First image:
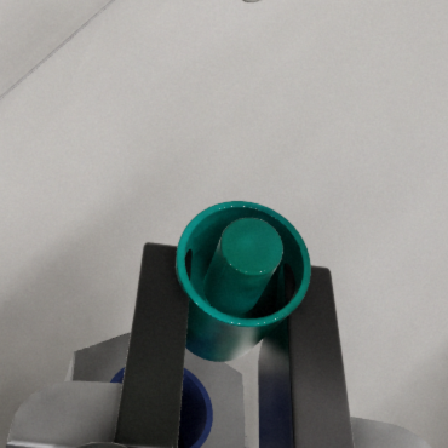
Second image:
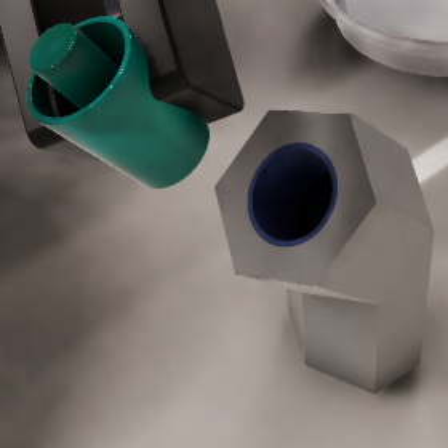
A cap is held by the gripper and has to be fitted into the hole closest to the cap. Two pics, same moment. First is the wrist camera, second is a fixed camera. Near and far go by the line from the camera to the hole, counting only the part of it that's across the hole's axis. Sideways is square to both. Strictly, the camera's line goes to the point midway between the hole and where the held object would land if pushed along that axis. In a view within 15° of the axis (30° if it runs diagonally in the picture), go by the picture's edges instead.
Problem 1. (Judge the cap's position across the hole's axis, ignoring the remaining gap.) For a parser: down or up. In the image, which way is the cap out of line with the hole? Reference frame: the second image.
down
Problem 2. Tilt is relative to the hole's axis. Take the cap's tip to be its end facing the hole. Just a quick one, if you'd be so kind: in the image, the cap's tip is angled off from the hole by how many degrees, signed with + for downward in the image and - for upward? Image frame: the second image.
+14°
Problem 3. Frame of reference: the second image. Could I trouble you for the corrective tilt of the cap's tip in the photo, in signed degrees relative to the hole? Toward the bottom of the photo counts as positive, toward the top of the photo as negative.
-14°
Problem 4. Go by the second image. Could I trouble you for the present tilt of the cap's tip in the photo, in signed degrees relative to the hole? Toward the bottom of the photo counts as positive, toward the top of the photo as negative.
+14°
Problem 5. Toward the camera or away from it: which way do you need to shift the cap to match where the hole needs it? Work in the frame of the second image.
Toward
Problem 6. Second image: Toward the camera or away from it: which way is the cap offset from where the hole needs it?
Away
